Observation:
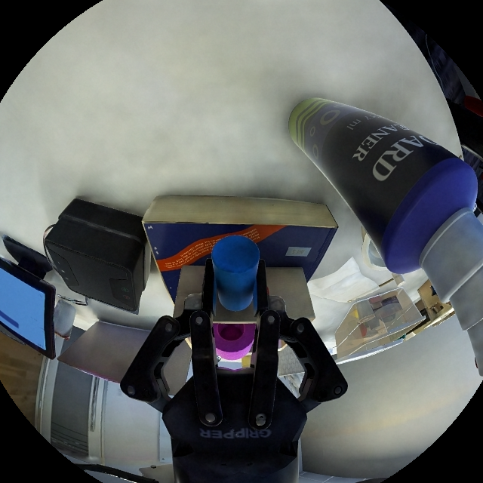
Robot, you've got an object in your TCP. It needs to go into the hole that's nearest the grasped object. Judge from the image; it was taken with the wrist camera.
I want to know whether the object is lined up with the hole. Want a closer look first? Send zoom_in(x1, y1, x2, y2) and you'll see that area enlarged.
zoom_in(140, 200, 310, 370)
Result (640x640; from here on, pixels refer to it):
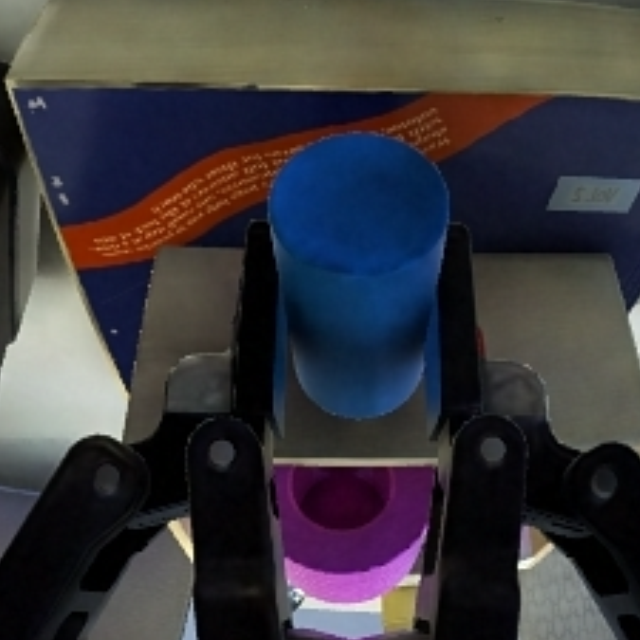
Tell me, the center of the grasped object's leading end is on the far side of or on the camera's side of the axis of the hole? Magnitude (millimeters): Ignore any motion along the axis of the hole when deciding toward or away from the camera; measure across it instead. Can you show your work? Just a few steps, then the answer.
Leading end at [359, 360], hole at [341, 483]
Gap along the axis ≈ 73.6 mm
Pushed straight in, it lands at [358, 469]
Its miss has a component of 14.0 px away from the camera
Scale that way ≈ 2.94 px/mm
Offset = 14.0 / 2.94 = 4.8 mm
Answer: far side, 4.8 mm
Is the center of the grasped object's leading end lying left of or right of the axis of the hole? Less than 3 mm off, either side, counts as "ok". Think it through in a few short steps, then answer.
Leading end at [359, 360], hole at [341, 483]
Gap along the axis ≈ 73.6 mm
Pushed straight in, it lands at [358, 469]
Its miss has a component of 17.2 px right
Scale that way ≈ 3.21 px/mm
Offset = 17.2 / 3.21 = 5.4 mm
Answer: right
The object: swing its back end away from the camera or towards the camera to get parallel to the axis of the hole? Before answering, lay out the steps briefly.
Leading end at [359, 360]
50 mm back along its center line: [357, 232]
If it were straight, that would be at [361, 220]
The difference has a component of 11.8 px towards the camera
At about 4.54 px/mm, that's 11.8 / 4.54 = 2.6 mm
Its back end leans asin(2.6 / 50) = 3° that way, so its leading end points away from the camera
Answer: away
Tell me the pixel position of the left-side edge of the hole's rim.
[291, 483]
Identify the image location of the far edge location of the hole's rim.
[340, 438]
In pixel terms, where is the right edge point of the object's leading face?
[424, 358]
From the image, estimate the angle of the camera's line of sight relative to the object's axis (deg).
26°
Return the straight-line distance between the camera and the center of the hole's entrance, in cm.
23.2 cm
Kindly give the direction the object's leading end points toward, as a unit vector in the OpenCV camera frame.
[-0.02, 0.66, 0.75]
